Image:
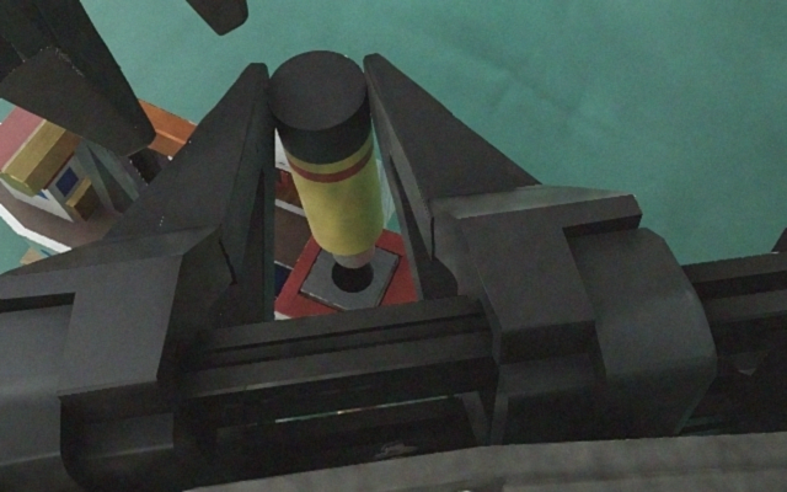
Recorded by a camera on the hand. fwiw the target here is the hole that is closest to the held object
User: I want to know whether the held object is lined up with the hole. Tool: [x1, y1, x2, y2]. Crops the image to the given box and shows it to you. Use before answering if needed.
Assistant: [240, 150, 400, 310]
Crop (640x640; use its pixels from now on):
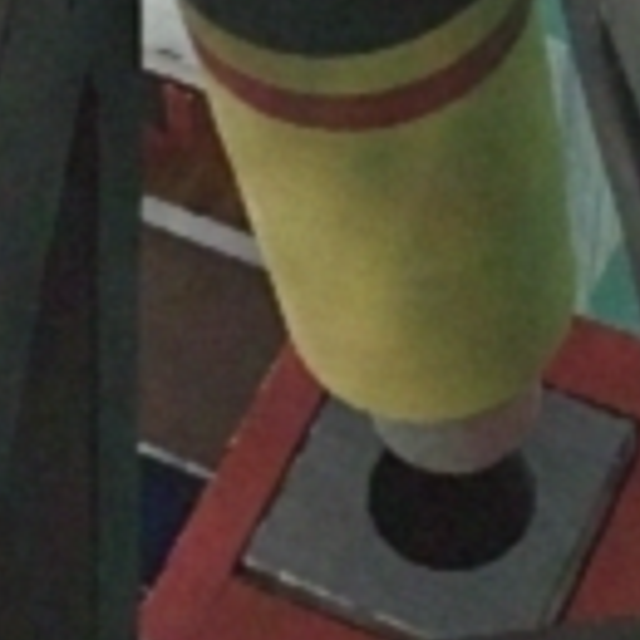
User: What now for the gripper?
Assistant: Swing the held object's rear end 4.7° to the right, pivoting on its bottom. Move the held object 1 mm to the left and 1 mm nearer to the camera. Then push it straight in.
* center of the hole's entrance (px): [452, 494]
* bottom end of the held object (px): [459, 409]
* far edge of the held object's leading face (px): [455, 341]
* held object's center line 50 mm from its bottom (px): [383, 83]
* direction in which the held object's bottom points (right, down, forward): [0.05, 0.44, 0.90]
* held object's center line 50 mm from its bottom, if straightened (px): [445, 69]
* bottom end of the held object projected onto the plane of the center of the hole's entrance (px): [462, 479]
